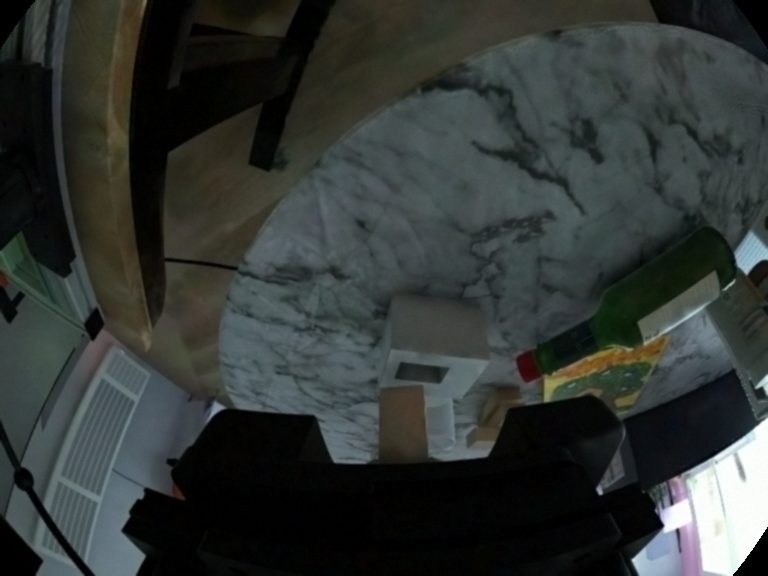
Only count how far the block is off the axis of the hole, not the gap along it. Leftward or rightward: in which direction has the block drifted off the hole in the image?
Leftward

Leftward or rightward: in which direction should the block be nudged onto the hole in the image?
Rightward

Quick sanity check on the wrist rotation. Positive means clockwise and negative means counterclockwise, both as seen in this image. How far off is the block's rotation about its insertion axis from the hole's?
-18°

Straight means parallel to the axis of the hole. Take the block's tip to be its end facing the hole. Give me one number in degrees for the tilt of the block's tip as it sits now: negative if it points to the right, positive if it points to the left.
+3°

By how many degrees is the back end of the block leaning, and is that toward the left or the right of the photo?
3°, toward the right.

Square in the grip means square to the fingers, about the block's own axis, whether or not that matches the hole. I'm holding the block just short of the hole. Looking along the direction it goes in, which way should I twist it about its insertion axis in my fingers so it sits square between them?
Clockwise

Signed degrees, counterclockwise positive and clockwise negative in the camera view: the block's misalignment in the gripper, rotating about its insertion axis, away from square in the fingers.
6°

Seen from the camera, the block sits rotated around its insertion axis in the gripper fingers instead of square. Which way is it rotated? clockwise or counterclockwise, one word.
counterclockwise
